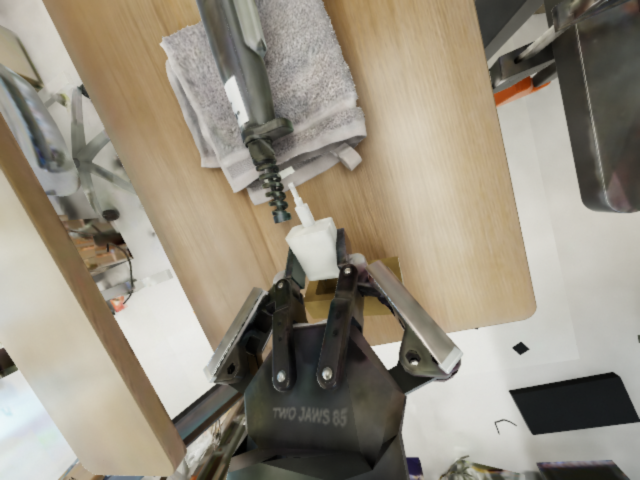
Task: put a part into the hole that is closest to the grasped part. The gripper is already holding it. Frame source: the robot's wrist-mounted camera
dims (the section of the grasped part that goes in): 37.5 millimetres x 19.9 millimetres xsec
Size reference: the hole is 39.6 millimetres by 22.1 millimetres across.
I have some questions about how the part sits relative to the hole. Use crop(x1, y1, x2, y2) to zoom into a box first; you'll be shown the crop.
crop(230, 170, 410, 350)
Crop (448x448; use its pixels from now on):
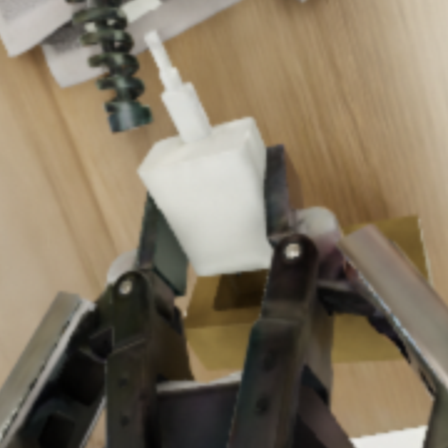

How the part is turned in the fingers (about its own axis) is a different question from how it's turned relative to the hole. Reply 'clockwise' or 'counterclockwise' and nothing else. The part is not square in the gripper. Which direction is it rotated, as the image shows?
clockwise

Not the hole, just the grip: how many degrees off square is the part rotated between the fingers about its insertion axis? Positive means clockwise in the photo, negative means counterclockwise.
7°

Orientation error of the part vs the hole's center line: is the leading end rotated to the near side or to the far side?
near side

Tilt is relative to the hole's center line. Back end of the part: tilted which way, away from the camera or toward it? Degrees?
Away from the camera, 2°

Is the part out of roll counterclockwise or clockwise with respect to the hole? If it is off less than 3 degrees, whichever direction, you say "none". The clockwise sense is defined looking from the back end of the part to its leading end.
none

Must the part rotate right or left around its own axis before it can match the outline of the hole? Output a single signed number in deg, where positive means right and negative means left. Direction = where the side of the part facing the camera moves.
1

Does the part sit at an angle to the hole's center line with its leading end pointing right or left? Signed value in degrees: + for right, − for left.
-1

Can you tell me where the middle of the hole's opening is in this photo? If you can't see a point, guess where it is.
(263, 283)

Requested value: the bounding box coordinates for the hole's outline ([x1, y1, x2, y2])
[210, 255, 314, 311]

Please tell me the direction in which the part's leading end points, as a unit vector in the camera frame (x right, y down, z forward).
[0.38, 0.80, 0.47]

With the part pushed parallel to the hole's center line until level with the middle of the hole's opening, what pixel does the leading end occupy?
(265, 287)

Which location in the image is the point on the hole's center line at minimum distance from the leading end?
(254, 266)

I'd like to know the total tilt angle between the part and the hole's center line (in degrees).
2 degrees
